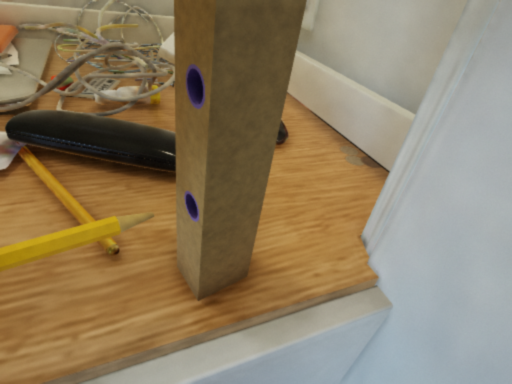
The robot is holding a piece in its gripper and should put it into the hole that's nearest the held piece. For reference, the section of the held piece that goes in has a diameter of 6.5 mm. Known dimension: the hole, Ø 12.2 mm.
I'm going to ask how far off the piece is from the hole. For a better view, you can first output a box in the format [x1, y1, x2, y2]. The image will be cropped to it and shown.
[100, 120, 240, 260]
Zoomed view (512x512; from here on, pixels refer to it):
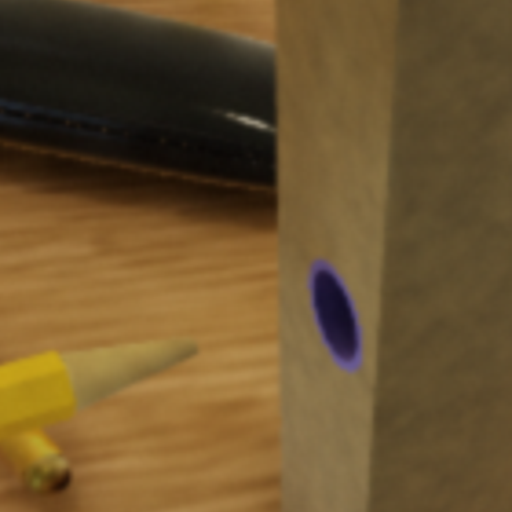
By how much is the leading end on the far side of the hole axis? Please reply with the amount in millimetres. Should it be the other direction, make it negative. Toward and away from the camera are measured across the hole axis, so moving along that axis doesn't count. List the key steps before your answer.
Leading end at (195, 345), hole at (334, 315)
Gap along the axis ≈ 18.0 mm
Pushed straight in, it lands at (335, 301)
Its miss has a component of 5.2 px to the near side
Scale that way ≈ 2.82 px/mm
Offset = 5.2 / 2.82 = 1.8 mm
Answer: -1.8
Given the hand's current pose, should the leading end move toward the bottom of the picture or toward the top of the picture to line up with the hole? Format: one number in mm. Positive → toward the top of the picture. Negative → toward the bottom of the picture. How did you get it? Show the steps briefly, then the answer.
Leading end at (195, 345), hole at (334, 315)
Gap along the axis ≈ 18.0 mm
Pushed straight in, it lands at (335, 301)
Its miss has a component of 13.1 px toward the top of the picture
Scale that way ≈ 7.9 px/mm
Offset = 13.1 / 7.9 = 1.7 mm
Answer: -1.7
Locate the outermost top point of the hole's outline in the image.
(320, 269)
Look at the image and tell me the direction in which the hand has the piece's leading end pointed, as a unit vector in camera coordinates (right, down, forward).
[0.79, -0.25, 0.56]
